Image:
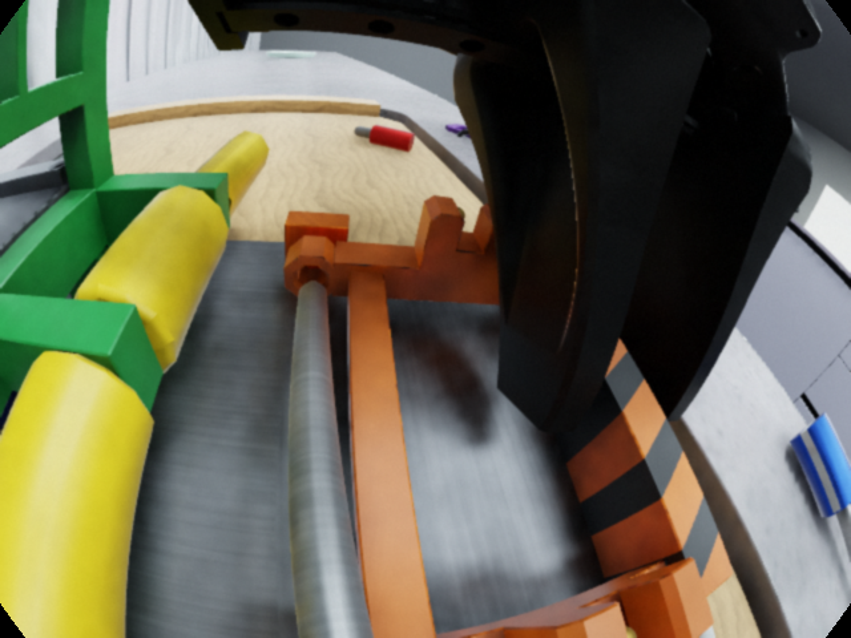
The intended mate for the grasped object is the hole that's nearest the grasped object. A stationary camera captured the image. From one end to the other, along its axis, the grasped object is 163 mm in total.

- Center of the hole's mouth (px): [310, 279]
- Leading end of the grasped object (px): [313, 285]
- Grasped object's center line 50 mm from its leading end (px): [316, 483]
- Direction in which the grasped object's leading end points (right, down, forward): [-0.26, -0.49, 0.83]
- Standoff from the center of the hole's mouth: 4.8 mm
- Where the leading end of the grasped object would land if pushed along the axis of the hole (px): [315, 272]
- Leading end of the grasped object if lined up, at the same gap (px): [309, 292]
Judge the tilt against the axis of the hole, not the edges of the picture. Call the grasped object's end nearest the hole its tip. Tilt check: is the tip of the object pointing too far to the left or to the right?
left
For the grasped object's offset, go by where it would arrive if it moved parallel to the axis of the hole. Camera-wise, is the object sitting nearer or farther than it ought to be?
nearer
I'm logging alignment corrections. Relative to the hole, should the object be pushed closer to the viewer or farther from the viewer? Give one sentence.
It should be pushed farther from the viewer.
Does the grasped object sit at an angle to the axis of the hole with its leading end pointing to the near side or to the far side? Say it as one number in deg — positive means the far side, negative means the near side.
15
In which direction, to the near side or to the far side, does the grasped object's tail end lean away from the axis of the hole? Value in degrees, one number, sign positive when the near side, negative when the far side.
15
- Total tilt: 15°
